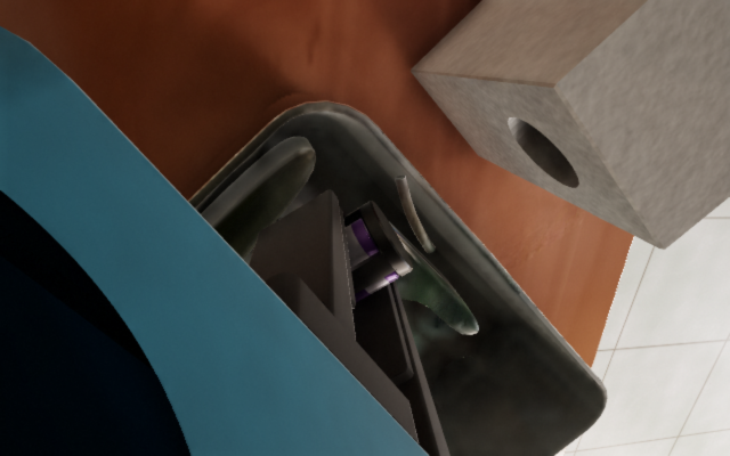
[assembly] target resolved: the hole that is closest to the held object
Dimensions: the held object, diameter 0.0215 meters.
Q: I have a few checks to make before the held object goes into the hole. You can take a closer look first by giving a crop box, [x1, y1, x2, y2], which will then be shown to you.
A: [290, 10, 630, 350]
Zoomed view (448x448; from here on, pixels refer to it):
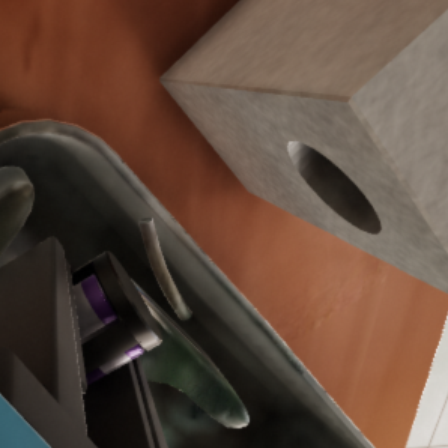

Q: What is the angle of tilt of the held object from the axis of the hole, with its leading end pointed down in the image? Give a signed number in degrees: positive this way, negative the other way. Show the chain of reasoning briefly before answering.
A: Leading end at (135, 295)
10 mm back along its center line: (93, 320)
If it were straight, that would be at (99, 328)
The difference has a component of 9.7 px up in the image
At about 4.9 px/mm, that's 9.7 / 4.9 = 2.0 mm
Its rear end leans asin(2.0 / 10) = 12° that way, so its leading end points down in the image
Final answer: +12

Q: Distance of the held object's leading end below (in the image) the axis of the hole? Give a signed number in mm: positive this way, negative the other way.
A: -10.2

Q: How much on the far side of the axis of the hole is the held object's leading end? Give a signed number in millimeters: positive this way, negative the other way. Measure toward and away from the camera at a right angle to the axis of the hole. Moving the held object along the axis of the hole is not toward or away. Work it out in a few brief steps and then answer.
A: Leading end at (135, 295), hole at (332, 188)
Gap along the axis ≈ 42.4 mm
Pushed straight in, it lands at (298, 147)
Its miss has a component of 4.1 px toward the camera
Scale that way ≈ 1.43 px/mm
Offset = 4.1 / 1.43 = 2.9 mm
Final answer: -2.9

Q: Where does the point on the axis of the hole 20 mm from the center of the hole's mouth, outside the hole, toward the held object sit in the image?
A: (254, 257)

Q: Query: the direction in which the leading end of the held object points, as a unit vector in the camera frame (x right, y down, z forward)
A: [0.85, -0.51, -0.15]

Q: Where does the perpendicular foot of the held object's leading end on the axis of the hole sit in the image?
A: (170, 332)

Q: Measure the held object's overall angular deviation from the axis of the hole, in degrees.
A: 11°
